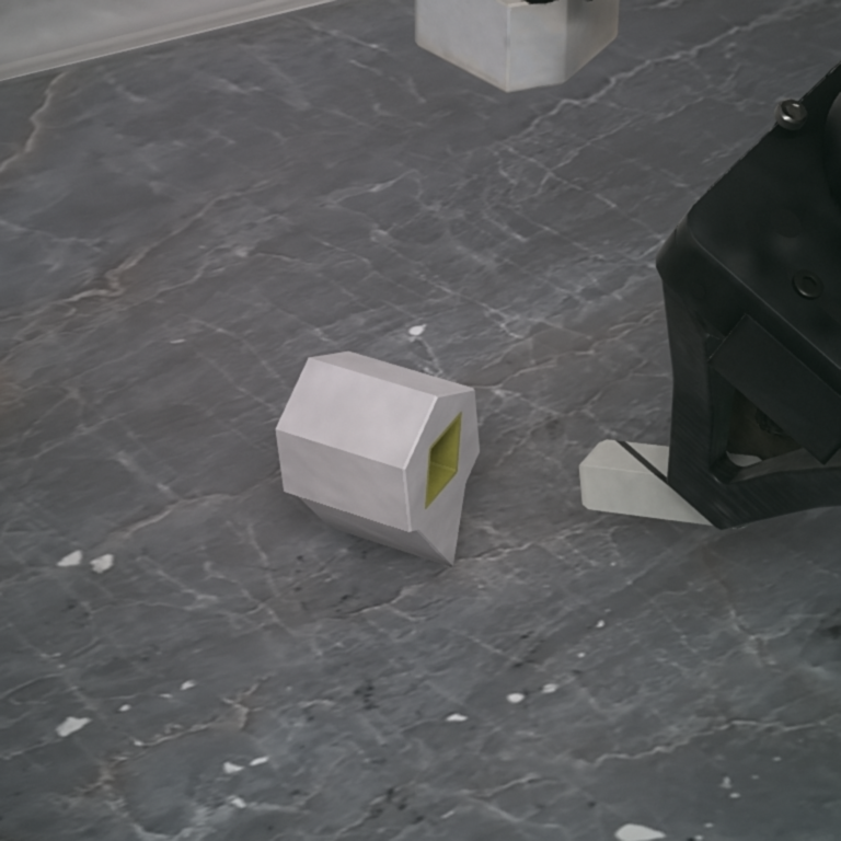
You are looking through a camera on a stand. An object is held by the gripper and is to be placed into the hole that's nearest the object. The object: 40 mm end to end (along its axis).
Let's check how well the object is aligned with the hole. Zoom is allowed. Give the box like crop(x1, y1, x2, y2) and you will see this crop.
crop(360, 280, 700, 620)
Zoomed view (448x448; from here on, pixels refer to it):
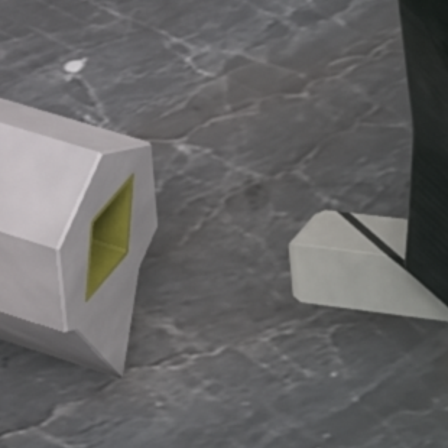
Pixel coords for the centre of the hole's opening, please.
[109, 237]
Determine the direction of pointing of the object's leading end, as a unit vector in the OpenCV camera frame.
[-0.81, -0.09, 0.58]
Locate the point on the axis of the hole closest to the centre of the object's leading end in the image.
[289, 293]
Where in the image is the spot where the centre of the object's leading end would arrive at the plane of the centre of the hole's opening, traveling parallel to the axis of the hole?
[123, 200]
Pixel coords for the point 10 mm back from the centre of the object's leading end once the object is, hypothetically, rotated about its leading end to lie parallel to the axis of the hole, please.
[359, 272]
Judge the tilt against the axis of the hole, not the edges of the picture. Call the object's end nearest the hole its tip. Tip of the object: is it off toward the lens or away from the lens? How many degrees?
Away from the lens, 10°
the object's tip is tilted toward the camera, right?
no
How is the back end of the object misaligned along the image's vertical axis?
Tilted up
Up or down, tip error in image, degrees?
Down 9°
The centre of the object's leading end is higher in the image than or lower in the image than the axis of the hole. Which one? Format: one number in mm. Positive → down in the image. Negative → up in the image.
-6
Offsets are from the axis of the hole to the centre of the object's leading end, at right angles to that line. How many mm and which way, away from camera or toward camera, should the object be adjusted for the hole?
1 mm toward the camera.
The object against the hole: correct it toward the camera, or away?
toward the camera
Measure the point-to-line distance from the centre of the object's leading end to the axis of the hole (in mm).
7 mm
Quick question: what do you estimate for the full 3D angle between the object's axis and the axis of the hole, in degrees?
13°
